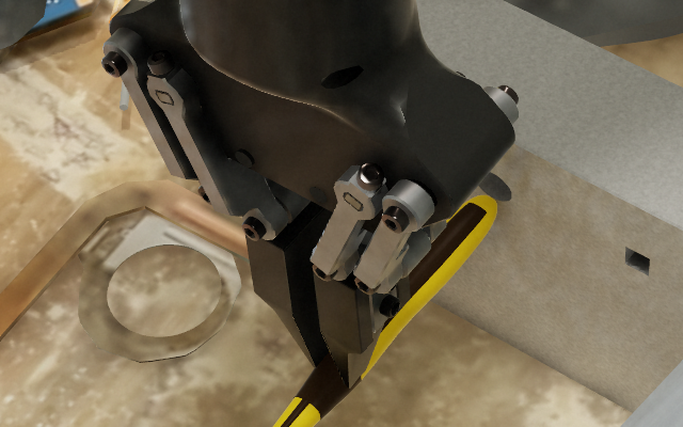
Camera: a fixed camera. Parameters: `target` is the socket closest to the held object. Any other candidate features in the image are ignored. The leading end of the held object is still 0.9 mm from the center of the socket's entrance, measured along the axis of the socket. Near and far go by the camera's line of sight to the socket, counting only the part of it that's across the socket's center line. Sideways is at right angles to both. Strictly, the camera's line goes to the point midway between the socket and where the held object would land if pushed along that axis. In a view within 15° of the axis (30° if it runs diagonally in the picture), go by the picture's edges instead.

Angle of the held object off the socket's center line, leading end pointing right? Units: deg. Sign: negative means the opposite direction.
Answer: 0

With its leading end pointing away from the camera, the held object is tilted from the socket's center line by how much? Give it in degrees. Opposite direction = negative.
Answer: -1

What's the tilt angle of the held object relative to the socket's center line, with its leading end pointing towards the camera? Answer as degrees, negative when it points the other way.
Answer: 1

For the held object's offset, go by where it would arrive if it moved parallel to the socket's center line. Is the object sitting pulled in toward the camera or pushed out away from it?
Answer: Pushed out away from the camera, 4.6 mm.

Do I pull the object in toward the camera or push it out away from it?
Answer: Pull it in toward the camera, 4.6 mm.

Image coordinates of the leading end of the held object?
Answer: [490, 199]

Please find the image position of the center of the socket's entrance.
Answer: [492, 185]

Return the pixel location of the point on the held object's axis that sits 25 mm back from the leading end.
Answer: [435, 262]

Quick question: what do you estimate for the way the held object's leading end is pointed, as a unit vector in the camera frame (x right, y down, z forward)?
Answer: [0.60, -0.66, 0.45]

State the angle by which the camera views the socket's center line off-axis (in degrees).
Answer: 59

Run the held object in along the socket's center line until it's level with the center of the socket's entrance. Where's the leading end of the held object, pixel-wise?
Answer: [492, 197]

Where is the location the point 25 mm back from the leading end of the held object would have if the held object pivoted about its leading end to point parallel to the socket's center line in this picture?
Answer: [436, 261]

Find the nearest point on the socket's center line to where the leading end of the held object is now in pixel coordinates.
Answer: [490, 187]

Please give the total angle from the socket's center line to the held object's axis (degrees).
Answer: 1
